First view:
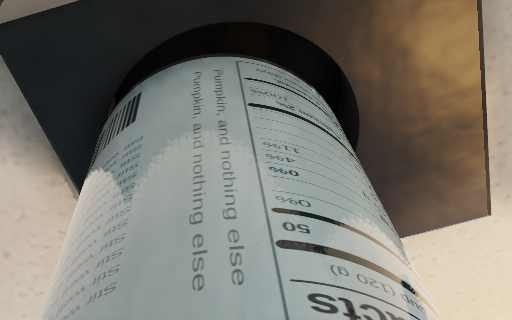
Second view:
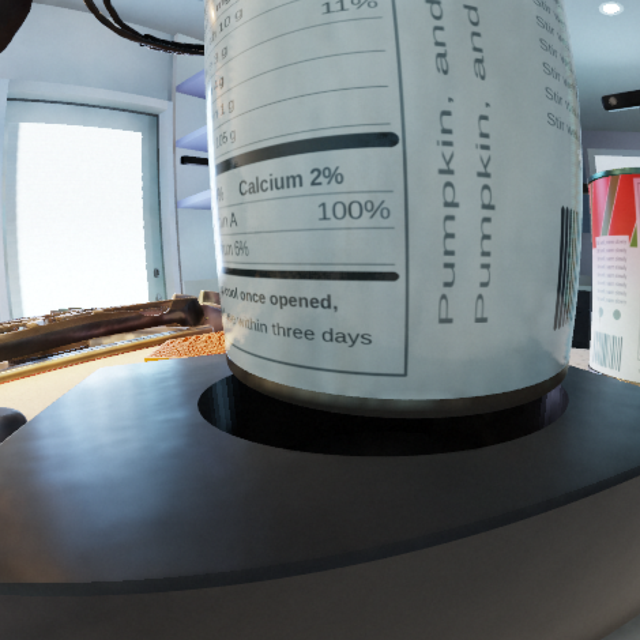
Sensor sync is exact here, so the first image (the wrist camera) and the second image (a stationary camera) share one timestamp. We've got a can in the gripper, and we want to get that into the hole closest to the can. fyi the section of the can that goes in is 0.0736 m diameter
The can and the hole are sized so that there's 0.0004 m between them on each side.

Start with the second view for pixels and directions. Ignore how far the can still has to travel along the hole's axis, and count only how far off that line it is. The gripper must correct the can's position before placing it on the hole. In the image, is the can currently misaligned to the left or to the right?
To the right

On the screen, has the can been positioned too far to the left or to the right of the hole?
It has been positioned too far to the right.

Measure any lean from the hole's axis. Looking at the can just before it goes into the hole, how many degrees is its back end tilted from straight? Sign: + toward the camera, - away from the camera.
+7.9°

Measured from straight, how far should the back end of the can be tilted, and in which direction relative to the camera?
7.9°, away from the camera

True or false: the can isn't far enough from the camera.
False

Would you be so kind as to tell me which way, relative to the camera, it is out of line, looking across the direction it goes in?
Away from the camera

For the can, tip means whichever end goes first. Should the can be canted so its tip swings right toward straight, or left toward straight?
Right

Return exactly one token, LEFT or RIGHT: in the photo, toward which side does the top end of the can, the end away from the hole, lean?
RIGHT
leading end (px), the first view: (223, 175)
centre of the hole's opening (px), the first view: (235, 141)
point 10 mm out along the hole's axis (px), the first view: (238, 160)
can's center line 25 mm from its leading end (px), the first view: (226, 221)
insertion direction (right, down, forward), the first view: [-0.10, -0.57, 0.82]
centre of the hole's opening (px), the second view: (382, 381)
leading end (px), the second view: (397, 342)
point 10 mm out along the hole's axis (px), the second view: (381, 332)
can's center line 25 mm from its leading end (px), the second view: (397, 227)
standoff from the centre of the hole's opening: 6.7 mm
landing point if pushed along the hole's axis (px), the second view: (398, 372)
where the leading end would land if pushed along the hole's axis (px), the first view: (221, 161)

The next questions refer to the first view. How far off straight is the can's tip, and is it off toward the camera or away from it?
8.1°, away from the camera
